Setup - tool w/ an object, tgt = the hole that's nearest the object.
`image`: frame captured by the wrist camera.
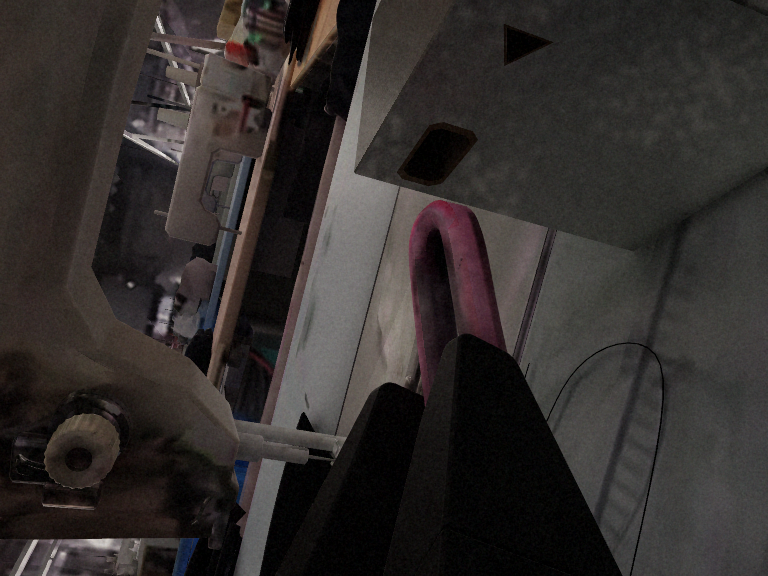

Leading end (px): [437, 207]
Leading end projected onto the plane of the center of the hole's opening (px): [441, 139]
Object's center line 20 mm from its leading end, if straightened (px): [432, 304]
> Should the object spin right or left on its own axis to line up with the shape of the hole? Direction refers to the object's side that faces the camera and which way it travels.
Left
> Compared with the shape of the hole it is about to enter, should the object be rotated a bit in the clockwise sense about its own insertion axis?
No
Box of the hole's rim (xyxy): [403, 129, 469, 180]
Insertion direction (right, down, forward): [0.08, -0.90, 0.42]
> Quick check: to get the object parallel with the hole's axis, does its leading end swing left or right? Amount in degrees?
Right, 11°
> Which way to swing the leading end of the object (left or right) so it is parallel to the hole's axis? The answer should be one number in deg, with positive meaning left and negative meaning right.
-11
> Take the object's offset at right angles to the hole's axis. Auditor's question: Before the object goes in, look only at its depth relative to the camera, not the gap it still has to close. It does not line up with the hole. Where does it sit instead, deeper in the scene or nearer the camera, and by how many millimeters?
Nearer the camera, 6 mm
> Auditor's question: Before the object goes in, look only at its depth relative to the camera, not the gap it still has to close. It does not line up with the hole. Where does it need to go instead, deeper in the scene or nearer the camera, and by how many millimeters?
Deeper in the scene, 6 mm
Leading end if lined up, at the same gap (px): [431, 223]
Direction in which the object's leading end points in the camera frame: [-0.11, -0.90, 0.43]
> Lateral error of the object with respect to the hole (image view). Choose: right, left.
Right
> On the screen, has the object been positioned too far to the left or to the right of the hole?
It has been positioned too far to the right.
